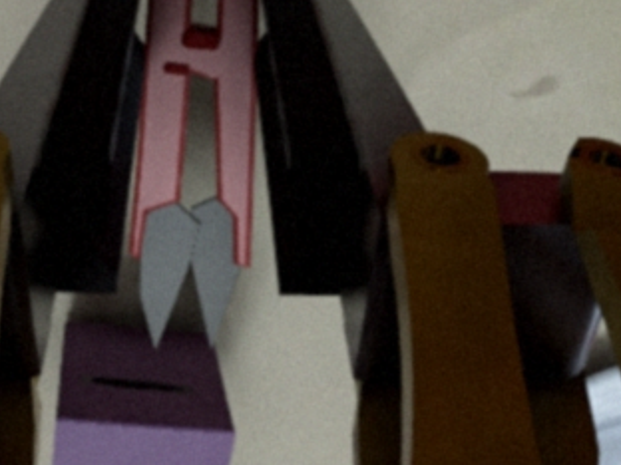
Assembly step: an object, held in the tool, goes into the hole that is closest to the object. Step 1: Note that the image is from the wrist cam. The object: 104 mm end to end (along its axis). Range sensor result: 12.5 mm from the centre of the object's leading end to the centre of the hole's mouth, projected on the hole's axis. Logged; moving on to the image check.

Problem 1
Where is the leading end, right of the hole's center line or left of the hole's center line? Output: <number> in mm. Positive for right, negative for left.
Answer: 9.0

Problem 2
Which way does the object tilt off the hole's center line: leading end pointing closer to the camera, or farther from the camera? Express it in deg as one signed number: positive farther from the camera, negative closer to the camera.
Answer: 9

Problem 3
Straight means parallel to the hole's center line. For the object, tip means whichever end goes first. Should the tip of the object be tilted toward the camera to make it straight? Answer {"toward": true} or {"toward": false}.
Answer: {"toward": true}

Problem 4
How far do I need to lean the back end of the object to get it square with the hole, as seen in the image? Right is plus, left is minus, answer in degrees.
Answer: 4°

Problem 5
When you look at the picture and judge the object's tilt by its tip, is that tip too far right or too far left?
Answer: The tip is too far right.

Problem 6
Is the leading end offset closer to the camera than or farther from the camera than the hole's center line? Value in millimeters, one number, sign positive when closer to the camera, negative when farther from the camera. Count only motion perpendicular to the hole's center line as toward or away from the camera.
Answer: 3.4

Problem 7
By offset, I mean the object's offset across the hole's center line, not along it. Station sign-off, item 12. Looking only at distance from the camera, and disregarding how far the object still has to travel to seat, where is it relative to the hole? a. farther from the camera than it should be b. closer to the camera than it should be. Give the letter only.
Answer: b

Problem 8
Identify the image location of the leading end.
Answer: x=183, y=349

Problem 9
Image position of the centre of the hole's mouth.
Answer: x=136, y=385

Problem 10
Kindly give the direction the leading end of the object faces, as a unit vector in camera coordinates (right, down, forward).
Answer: [-0.05, 0.89, 0.46]

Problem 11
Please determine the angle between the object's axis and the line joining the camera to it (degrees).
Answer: 53

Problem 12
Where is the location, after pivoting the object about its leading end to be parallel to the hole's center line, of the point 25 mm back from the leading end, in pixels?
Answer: x=199, y=243

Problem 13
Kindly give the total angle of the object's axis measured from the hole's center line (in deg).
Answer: 10
